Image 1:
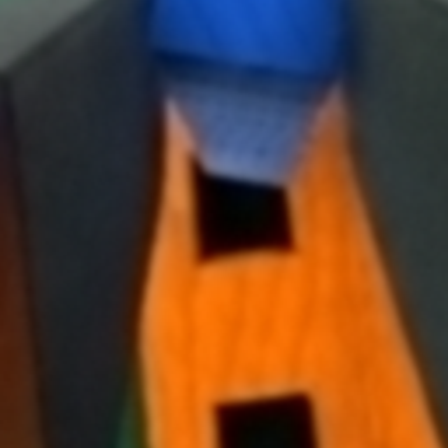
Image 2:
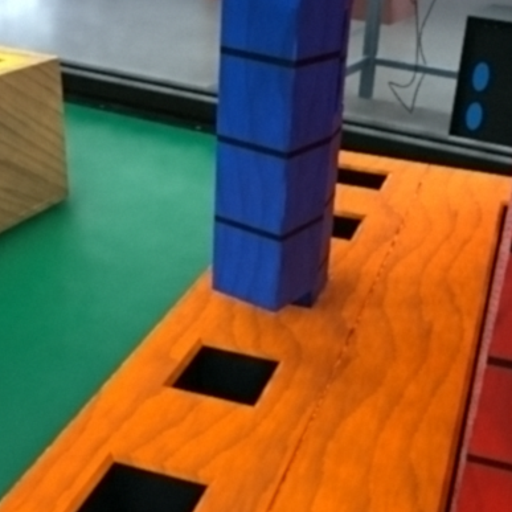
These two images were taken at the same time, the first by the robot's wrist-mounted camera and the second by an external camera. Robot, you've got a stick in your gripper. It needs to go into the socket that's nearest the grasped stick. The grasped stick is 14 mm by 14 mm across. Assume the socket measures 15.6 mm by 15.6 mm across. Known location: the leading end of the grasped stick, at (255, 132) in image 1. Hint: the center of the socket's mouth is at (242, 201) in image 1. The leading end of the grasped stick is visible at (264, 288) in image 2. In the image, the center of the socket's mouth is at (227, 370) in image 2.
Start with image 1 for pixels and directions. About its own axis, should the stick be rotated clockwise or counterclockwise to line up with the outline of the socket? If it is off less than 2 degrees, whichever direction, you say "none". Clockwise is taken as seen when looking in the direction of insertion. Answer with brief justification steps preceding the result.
Across its leading end, its midline runs from (211, 124) to (298, 139)
Matched to the socket, that would run from (211, 138) to (299, 126)
So it's rolled about 16° clockwise
Answer: counterclockwise
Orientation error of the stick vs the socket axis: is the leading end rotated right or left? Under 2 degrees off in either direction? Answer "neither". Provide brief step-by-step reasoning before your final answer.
Leading end at (255, 132)
50 mm back along its center line: (255, 98)
If it were straight, that would be at (256, 112)
The difference has a component of 0.9 px left
At about 7.82 px/mm, that's 0.9 / 7.82 = 0.1 mm
Its back end leans asin(0.1 / 50) = 0° that way
Answer: neither
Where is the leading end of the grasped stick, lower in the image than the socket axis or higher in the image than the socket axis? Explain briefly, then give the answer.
Leading end at (255, 132), socket at (242, 201)
Gap along the axis ≈ 12.5 mm
Pushed straight in, it lands at (255, 135)
Its miss has a component of 65.6 px up in the image
Scale that way ≈ 6.56 px/mm
Offset = 65.6 / 6.56 = 10.0 mm
Answer: higher
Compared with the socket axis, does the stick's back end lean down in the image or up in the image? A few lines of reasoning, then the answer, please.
Leading end at (255, 132)
50 mm back along its center line: (255, 98)
If it were straight, that would be at (256, 112)
The difference has a component of 14.2 px up in the image
At about 8.32 px/mm, that's 14.2 / 8.32 = 1.7 mm
Its back end leans asin(1.7 / 50) = 2° that way, so its leading end points down in the image
Answer: up
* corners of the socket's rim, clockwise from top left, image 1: (187, 154), (285, 141), (298, 249), (197, 263)
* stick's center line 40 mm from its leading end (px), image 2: (279, 64)
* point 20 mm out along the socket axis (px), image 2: (230, 270)
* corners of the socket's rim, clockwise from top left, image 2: (201, 338), (283, 356), (255, 405), (165, 384)
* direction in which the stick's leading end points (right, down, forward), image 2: [-0.08, 0.89, 0.45]
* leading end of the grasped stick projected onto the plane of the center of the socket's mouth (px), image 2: (261, 347)
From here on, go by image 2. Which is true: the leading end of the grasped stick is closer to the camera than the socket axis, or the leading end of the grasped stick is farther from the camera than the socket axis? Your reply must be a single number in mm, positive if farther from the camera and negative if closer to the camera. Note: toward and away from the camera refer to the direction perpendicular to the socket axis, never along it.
8.2
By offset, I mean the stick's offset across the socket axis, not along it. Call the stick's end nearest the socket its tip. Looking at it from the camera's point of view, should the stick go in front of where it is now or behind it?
front
